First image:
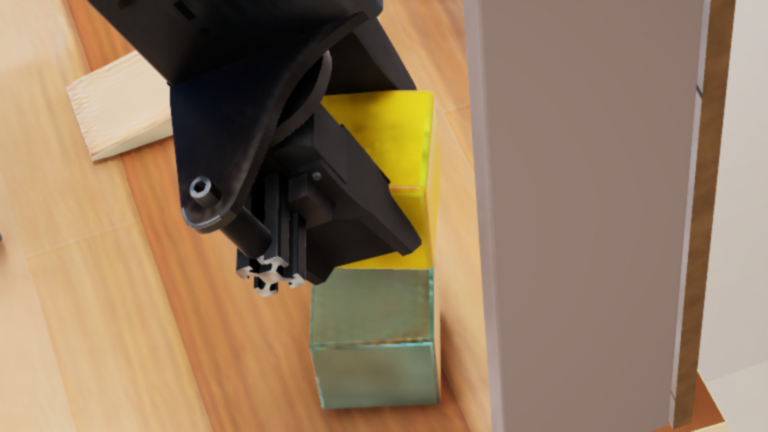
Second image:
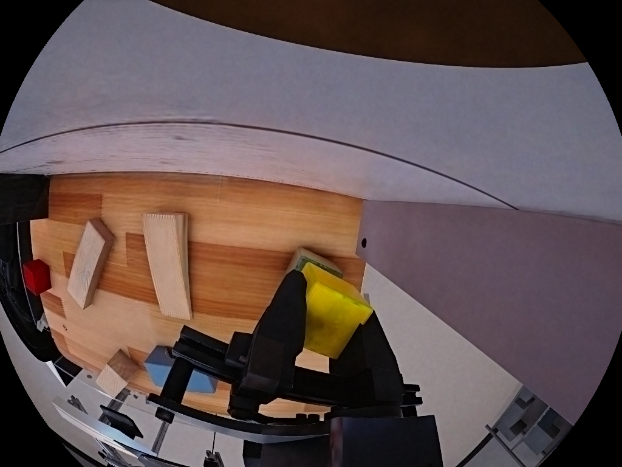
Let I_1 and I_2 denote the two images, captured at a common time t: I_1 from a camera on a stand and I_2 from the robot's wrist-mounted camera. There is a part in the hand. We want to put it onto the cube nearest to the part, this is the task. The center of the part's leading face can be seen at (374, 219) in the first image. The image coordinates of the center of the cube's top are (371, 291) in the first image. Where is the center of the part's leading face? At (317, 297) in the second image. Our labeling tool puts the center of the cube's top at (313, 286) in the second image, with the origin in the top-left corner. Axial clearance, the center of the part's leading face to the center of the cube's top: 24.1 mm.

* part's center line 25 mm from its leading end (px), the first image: (364, 149)
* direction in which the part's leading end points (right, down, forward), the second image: [-0.13, -0.15, 0.98]
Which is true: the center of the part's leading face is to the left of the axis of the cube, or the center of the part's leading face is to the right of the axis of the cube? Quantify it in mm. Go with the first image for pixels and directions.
right, 2.9 mm
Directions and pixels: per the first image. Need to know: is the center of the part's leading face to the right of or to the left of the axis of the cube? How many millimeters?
right, 2.9 mm
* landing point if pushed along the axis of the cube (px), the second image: (310, 280)
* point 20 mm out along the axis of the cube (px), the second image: (318, 299)
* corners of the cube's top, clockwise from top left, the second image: (301, 255), (345, 274), (323, 313), (281, 296)
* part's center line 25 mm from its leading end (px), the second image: (326, 321)
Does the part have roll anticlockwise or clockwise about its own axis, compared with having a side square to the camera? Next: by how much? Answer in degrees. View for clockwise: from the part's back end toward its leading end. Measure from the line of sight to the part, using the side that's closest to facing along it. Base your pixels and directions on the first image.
clockwise, 11 degrees
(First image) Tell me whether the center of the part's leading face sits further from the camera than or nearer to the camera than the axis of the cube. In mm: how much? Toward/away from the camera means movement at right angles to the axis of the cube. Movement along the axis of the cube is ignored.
further, 2.6 mm
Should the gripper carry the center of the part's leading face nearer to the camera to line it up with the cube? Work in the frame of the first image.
yes
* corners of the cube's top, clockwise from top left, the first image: (311, 242), (433, 237), (435, 342), (307, 347)
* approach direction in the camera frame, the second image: [-0.13, -0.15, 0.98]
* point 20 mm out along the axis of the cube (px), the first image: (364, 241)
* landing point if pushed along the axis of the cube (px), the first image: (382, 280)
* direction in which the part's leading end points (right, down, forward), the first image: [0.08, 0.60, 0.79]
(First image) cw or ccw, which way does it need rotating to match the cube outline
ccw
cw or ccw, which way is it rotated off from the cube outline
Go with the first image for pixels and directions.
cw
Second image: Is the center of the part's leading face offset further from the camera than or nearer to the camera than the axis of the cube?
nearer
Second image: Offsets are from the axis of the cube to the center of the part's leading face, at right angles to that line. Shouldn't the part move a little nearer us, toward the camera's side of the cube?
No
